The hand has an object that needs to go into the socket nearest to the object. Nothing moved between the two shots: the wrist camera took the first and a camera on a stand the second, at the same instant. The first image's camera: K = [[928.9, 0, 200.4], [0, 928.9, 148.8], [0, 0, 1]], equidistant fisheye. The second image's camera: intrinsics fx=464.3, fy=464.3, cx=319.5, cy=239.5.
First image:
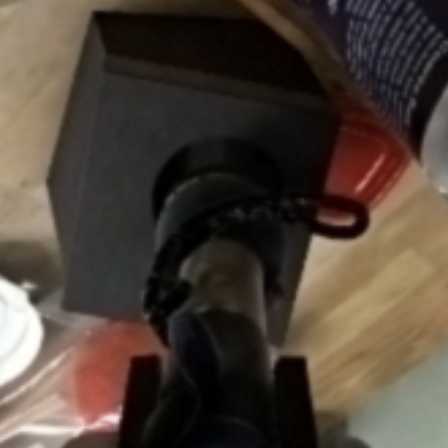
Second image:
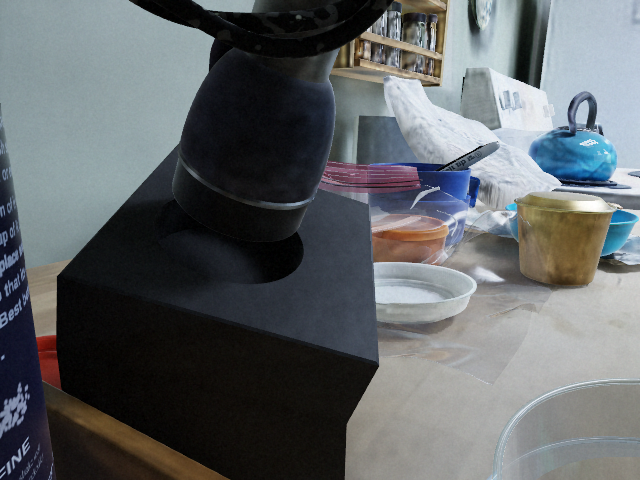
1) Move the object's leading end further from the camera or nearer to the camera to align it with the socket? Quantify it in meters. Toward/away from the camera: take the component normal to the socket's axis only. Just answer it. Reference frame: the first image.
Nearer, 0.0031 m
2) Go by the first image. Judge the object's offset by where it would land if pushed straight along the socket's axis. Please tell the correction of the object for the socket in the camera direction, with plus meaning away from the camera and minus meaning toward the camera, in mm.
-3.1 mm
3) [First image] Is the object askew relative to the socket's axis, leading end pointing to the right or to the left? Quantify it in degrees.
Right, 4°
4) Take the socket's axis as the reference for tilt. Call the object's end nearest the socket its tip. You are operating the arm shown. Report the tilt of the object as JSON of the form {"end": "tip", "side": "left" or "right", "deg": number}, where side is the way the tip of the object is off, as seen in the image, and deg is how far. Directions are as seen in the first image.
{"end": "tip", "side": "right", "deg": 4}
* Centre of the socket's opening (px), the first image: [221, 202]
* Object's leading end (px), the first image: [222, 221]
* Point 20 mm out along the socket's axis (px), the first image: [224, 222]
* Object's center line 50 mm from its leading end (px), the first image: [221, 281]
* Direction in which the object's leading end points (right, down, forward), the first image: [0.03, -0.29, 0.96]
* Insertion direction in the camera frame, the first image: [-0.04, -0.29, 0.96]
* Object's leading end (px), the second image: [238, 202]
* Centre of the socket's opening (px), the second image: [231, 233]
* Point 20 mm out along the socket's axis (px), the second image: [245, 181]
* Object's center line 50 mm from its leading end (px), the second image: [289, 49]
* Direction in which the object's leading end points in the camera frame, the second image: [-0.36, 0.79, 0.50]
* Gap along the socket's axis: 0.0103 m
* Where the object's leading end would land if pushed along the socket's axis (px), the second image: [232, 228]
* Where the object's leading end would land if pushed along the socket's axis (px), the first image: [220, 210]
